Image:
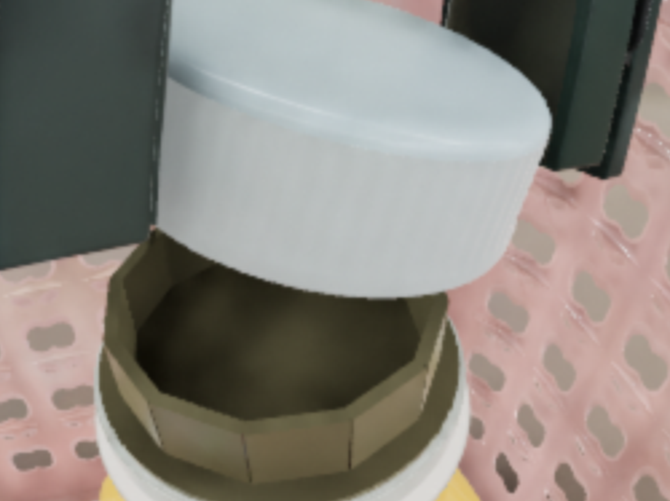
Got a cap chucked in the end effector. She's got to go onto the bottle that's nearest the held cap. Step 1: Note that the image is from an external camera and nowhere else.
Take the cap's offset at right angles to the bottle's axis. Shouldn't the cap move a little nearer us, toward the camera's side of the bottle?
Yes
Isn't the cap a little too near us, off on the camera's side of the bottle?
No
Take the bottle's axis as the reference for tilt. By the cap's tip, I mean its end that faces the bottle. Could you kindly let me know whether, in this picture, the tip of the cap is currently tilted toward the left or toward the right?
The tip is tilted toward the left.
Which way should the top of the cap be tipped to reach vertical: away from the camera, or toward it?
toward
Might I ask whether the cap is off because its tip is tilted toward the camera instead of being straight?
Yes
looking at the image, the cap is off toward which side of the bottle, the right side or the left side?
the right side
